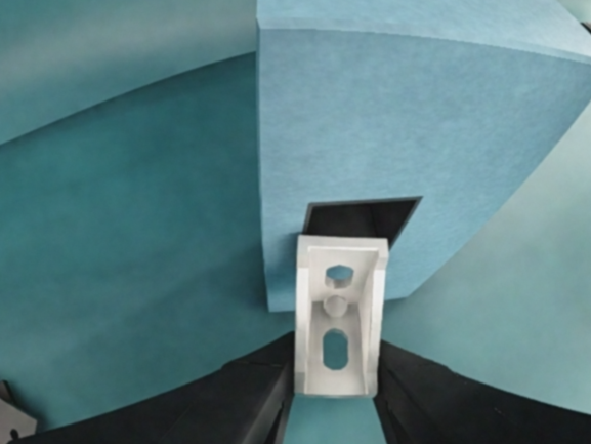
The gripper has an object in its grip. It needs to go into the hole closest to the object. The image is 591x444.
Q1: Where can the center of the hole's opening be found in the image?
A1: x=352, y=236
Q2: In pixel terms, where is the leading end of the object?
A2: x=337, y=271
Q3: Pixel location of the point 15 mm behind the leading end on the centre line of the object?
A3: x=338, y=329
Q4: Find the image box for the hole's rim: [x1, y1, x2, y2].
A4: [299, 199, 420, 264]
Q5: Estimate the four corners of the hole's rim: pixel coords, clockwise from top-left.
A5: x=309, y=206, x=420, y=199, x=382, y=256, x=299, y=264
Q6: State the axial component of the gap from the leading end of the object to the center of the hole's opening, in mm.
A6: 6.4
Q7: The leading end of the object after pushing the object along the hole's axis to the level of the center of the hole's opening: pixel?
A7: x=334, y=247
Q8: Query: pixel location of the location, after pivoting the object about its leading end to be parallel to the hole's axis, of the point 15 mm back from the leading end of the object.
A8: x=348, y=332
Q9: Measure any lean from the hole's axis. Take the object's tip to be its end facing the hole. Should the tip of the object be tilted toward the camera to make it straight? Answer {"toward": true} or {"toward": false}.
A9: {"toward": true}
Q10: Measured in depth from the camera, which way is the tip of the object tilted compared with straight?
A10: Away from the camera
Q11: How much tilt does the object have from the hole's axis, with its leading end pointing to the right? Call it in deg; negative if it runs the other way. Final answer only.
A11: 6.8
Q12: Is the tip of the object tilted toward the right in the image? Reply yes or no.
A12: yes
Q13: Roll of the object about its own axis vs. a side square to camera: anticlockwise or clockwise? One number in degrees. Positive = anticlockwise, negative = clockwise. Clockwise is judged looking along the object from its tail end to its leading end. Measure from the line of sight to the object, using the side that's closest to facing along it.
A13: -4.6
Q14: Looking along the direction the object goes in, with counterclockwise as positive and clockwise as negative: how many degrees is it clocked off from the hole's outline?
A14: 3.7°
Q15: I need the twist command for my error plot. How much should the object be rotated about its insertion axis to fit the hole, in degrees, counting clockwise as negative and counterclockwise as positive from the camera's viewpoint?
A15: -3.7°
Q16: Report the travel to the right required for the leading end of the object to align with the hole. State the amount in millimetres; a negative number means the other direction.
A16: 4.8
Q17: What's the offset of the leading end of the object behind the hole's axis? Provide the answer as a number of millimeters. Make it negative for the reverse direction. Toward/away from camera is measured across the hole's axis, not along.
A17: 4.4
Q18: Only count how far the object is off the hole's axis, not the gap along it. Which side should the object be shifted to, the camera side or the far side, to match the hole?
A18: The camera side, 4.4 mm.
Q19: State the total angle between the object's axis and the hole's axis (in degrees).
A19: 15.0
